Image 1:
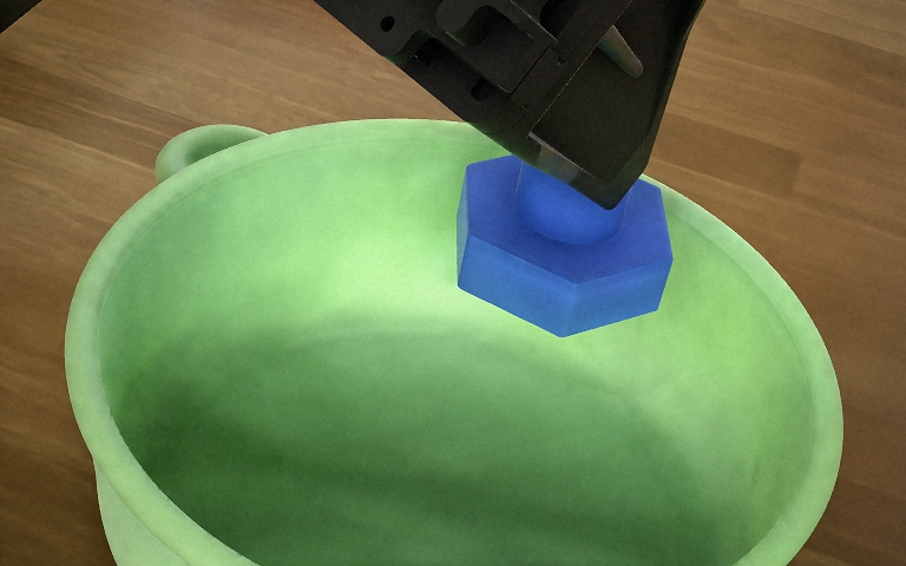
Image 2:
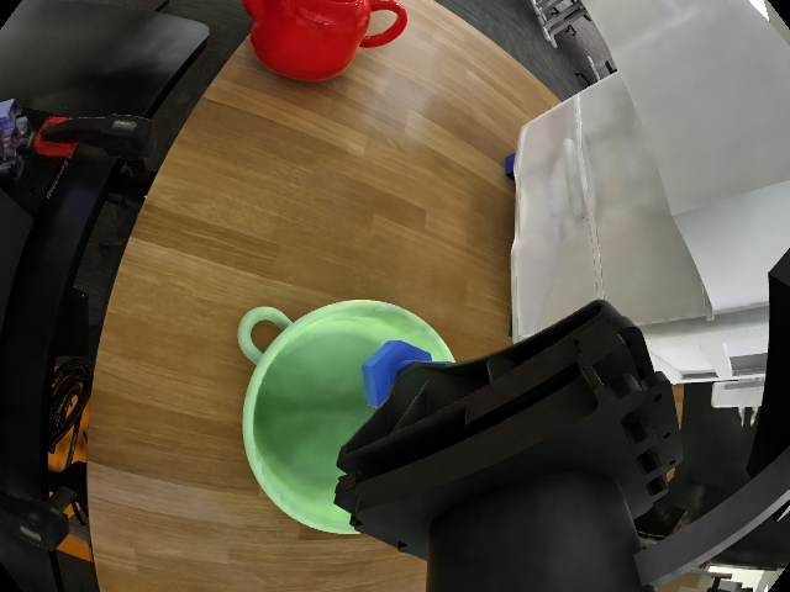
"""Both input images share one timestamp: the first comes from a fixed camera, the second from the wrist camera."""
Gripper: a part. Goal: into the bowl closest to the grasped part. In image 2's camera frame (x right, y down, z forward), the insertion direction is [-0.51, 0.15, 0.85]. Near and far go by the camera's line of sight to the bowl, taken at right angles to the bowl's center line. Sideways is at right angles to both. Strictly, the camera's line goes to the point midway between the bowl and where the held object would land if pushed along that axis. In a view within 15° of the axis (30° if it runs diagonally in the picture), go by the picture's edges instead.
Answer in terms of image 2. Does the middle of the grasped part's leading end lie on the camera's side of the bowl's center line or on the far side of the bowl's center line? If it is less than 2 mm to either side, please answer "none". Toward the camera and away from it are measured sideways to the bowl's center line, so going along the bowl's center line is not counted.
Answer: Far side
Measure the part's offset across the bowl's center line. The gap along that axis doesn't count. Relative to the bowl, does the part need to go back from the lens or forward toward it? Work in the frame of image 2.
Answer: Forward toward the lens, 6.7 mm.
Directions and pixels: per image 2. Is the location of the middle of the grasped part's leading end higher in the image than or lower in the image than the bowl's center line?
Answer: Higher
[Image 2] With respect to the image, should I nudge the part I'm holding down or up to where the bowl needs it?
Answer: down
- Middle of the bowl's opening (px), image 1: [460, 334]
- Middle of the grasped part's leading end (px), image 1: [554, 263]
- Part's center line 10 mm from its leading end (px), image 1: [564, 226]
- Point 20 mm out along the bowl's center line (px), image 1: [475, 257]
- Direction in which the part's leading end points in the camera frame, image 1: [-0.15, 0.76, 0.63]
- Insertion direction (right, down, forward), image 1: [-0.14, 0.76, 0.63]
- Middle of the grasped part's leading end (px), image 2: [394, 378]
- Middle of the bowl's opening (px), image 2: [371, 424]
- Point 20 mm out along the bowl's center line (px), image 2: [387, 431]
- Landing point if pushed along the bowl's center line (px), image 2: [393, 378]
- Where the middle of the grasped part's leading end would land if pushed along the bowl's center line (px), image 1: [554, 265]
